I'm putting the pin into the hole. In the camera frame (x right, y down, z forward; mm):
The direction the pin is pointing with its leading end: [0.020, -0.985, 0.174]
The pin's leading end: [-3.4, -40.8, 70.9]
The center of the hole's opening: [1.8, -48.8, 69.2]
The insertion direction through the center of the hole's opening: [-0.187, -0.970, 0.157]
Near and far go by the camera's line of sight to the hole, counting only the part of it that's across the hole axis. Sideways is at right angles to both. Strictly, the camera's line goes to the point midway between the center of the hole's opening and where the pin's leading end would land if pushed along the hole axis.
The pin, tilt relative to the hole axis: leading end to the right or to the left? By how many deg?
right, 12°
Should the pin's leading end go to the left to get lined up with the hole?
no
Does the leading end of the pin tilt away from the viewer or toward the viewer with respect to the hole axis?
away
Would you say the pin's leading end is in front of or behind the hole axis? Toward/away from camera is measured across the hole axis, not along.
behind
